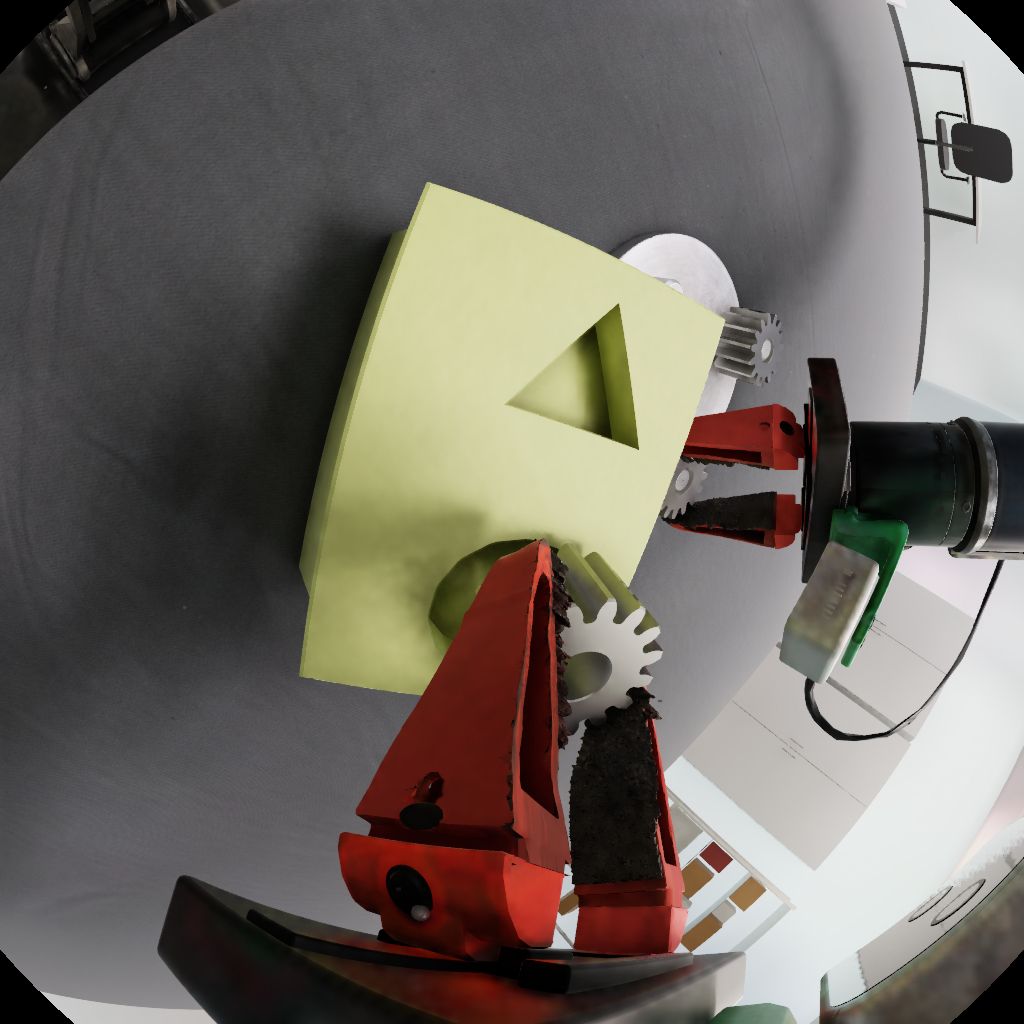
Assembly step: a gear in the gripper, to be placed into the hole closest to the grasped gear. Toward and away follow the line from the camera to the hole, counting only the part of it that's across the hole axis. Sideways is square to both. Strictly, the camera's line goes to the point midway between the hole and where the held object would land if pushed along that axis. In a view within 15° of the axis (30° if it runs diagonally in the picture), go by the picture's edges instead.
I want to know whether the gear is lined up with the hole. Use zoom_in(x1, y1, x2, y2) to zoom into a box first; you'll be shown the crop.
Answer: zoom_in(310, 340, 740, 770)
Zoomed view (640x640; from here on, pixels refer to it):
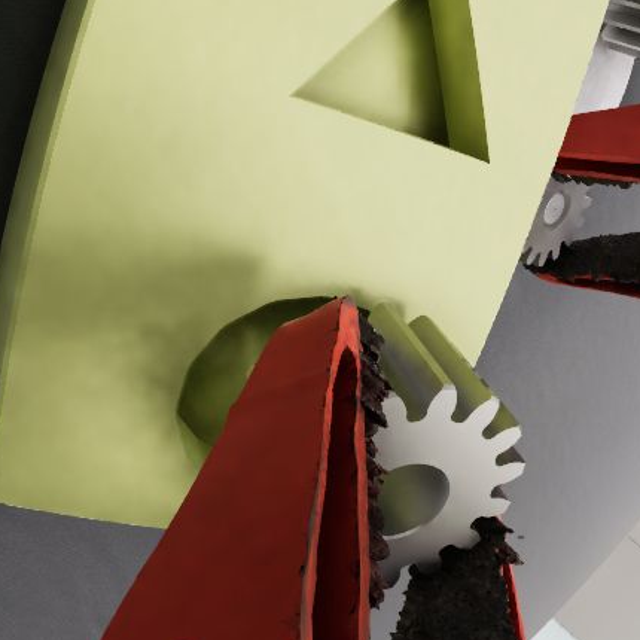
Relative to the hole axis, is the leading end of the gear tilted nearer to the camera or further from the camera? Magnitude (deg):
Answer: nearer, 4°
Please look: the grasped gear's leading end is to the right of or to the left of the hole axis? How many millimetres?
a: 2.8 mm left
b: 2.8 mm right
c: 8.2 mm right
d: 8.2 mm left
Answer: c
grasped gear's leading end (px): (350, 407)
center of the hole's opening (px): (298, 409)
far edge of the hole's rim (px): (345, 485)
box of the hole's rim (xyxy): [176, 296, 410, 503]
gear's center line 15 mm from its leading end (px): (378, 460)
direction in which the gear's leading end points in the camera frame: [-0.25, -0.40, 0.88]
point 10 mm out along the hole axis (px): (314, 439)
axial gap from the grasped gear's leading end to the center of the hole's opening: 3.0 mm
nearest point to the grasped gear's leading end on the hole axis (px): (302, 417)
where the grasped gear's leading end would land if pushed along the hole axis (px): (345, 398)
